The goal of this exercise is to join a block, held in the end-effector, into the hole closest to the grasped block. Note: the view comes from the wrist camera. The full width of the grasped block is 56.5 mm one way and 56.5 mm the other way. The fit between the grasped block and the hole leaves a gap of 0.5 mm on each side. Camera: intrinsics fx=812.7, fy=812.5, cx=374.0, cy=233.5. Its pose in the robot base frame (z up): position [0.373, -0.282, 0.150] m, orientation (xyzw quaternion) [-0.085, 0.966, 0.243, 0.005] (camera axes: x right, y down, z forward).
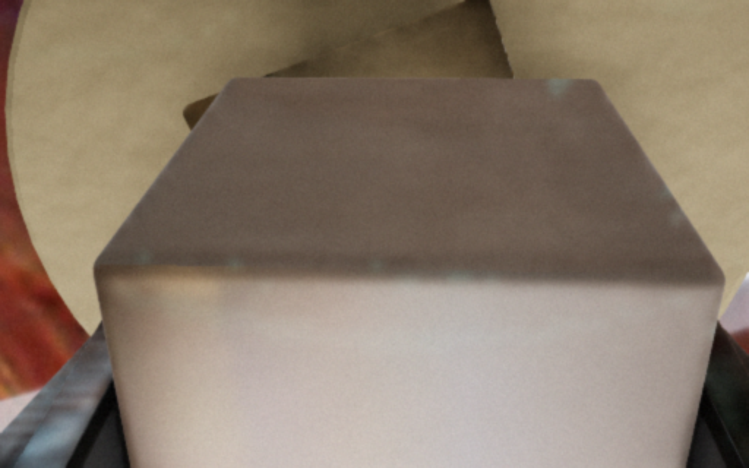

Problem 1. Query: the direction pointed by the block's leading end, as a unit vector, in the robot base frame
[-0.01, 0.01, -1.00]

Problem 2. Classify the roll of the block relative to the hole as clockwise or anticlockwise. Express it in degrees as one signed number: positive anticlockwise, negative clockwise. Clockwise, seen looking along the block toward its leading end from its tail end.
-21

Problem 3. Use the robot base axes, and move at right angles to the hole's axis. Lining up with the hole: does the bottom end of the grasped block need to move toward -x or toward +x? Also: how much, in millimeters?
4.6 mm +x

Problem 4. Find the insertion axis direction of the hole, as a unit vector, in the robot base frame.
[0.00, 0.00, -1.00]

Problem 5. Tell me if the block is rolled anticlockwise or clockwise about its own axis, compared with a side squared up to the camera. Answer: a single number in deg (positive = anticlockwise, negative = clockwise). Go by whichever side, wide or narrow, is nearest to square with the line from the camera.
+1

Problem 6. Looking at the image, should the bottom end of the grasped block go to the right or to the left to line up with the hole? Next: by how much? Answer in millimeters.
4.7 mm left

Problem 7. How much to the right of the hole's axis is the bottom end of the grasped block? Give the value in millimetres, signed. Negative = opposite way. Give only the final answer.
+4.7

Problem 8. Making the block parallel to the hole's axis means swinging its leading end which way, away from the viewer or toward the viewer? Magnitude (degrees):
1° toward

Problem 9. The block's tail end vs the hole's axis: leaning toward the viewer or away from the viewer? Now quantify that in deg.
1° toward

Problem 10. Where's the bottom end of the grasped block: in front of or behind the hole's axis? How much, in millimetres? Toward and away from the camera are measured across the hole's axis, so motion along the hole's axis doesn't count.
0.3 mm in front

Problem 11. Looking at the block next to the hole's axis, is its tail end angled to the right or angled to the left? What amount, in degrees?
0°

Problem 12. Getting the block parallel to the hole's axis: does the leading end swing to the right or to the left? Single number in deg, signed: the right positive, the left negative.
0

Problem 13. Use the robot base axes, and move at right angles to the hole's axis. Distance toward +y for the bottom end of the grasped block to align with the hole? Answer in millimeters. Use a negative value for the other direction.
+0.9
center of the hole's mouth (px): (385, 195)
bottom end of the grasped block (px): (410, 240)
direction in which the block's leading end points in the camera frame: [0.05, -0.46, 0.89]
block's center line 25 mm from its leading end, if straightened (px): (407, 325)
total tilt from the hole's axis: 1°
